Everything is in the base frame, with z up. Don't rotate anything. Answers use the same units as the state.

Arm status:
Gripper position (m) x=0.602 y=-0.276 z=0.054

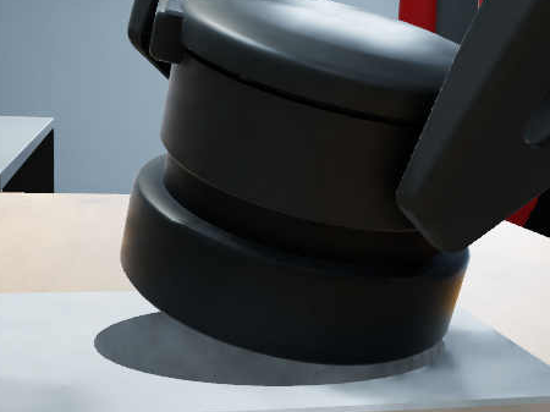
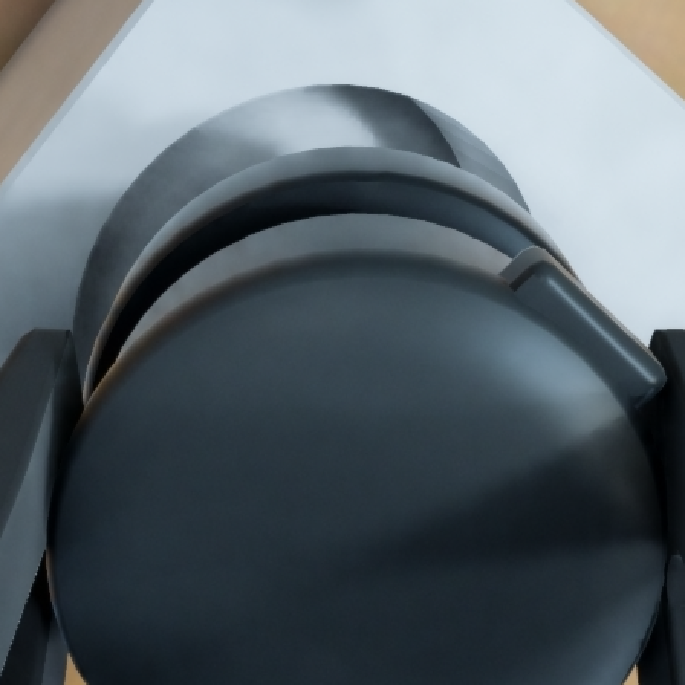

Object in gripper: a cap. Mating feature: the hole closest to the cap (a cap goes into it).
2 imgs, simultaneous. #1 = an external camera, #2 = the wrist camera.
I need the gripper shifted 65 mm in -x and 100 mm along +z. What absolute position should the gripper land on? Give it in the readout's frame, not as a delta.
x=0.537 y=-0.276 z=0.154
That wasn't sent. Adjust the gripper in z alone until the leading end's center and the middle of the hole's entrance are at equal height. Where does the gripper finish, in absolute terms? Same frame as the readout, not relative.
x=0.602 y=-0.276 z=0.048
